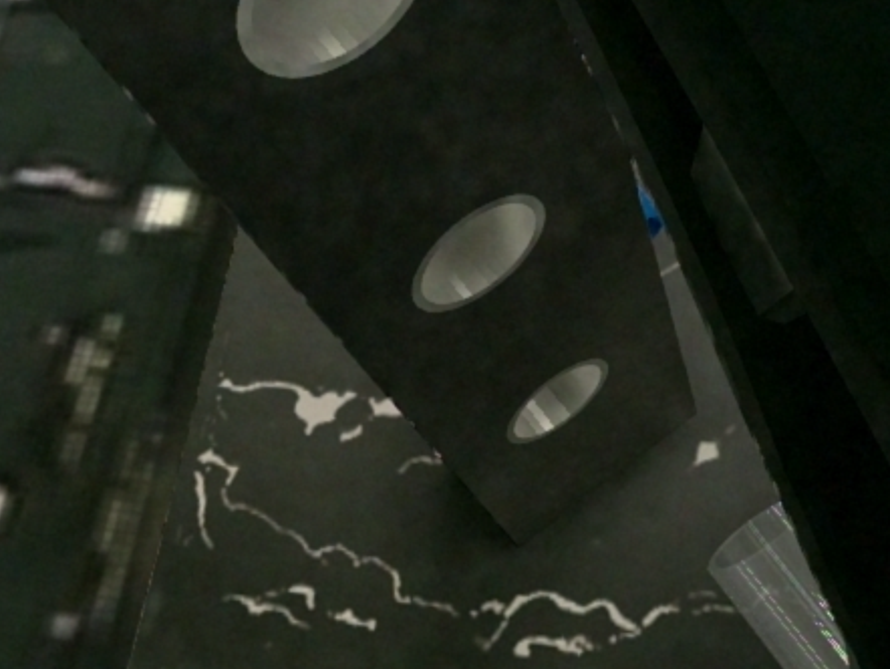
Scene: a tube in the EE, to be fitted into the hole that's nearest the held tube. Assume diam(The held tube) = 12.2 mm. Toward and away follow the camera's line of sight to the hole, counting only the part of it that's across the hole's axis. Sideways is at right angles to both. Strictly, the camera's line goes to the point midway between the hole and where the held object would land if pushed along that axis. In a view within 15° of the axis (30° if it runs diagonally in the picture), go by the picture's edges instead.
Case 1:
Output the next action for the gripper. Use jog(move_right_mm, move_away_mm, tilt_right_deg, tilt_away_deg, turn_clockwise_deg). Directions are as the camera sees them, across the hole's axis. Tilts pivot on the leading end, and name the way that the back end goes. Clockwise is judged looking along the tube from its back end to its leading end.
jog(-3.6, 2.0, 2, 3, 0)
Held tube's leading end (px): [757, 535]
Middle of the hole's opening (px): [479, 254]
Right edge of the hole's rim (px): [532, 210]
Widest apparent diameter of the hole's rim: 138 px
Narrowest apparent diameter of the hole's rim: 63 px
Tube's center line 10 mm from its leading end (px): [823, 617]
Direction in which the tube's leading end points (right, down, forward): [-0.48, -0.69, 0.53]
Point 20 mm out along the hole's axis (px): [582, 379]
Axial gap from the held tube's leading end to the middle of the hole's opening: 45.3 mm
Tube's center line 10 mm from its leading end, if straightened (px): [827, 616]
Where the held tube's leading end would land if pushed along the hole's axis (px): [498, 228]
